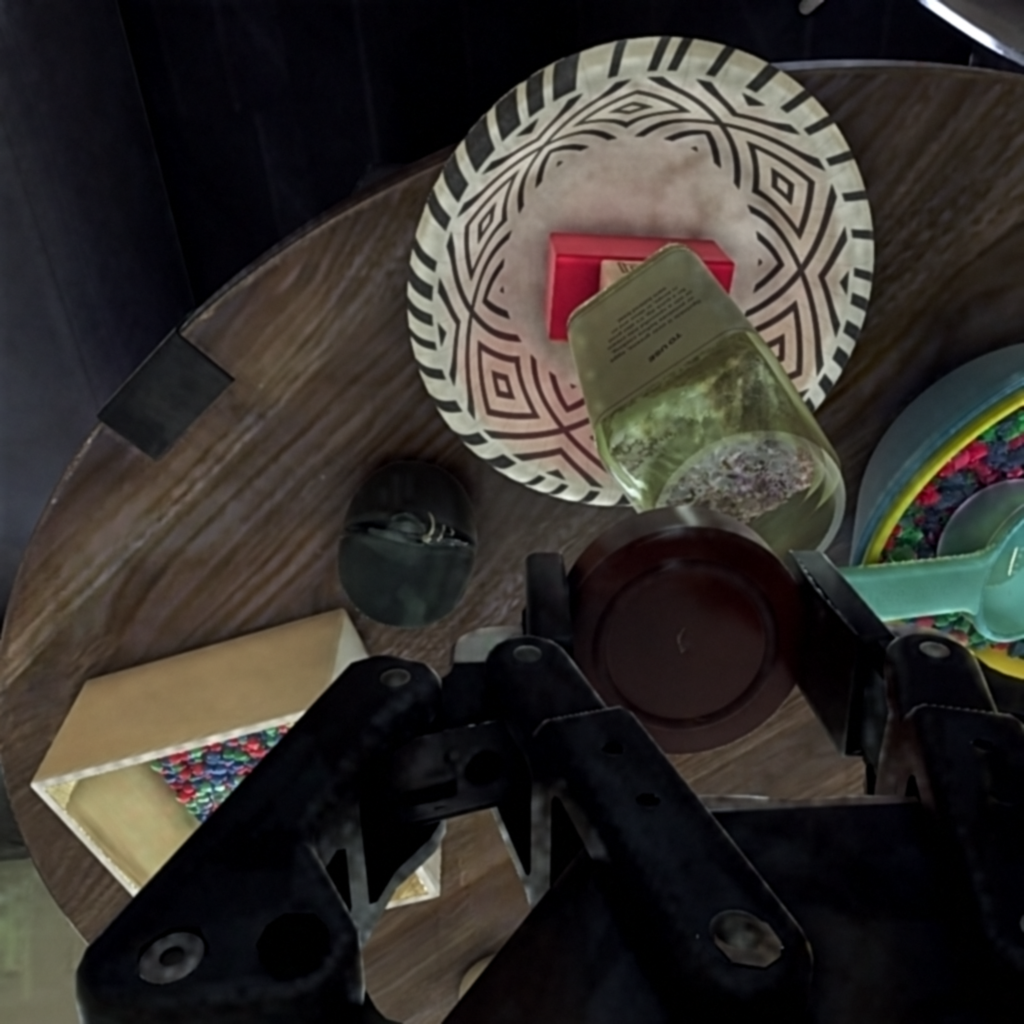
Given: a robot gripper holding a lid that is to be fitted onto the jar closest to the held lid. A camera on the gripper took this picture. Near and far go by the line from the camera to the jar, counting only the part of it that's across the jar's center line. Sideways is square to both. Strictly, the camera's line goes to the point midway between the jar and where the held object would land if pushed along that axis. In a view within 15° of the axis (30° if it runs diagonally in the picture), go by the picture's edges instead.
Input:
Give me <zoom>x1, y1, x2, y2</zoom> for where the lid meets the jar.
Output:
<zoom>310, 310, 850, 850</zoom>
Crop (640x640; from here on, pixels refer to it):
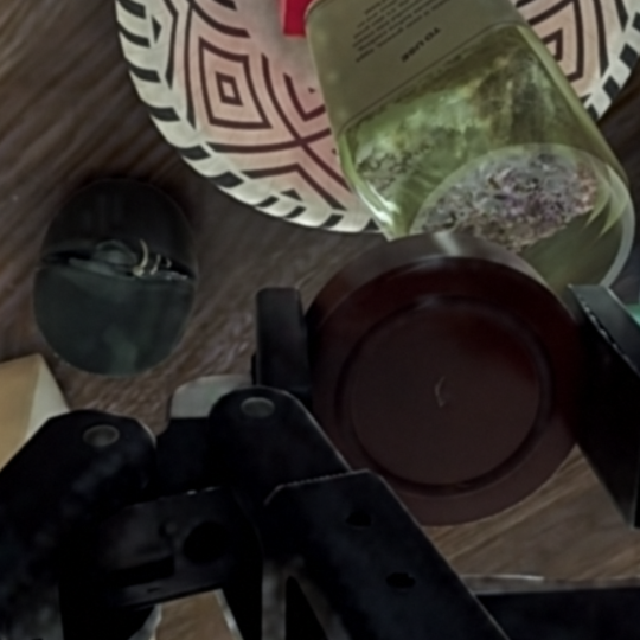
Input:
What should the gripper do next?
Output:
Swing the lid's rear end 4 degrees left and 13 degrees farther from the camera, pivoting on its leading end. Shift the lid 21 mm right and 4 mm closer to the camera. Then push it straight on.
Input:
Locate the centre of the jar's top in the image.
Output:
(519, 245)
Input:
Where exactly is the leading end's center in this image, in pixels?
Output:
(429, 364)
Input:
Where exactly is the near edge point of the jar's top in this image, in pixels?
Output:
(486, 152)
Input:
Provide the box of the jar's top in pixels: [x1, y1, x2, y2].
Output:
[406, 143, 634, 335]
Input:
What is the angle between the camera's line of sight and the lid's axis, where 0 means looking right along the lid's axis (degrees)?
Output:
28
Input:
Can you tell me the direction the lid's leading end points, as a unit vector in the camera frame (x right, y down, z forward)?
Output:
[-0.01, -0.32, 0.95]
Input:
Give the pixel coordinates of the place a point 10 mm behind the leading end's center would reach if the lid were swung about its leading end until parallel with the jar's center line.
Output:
(442, 406)
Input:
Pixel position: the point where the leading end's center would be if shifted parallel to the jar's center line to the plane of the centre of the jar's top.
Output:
(411, 307)
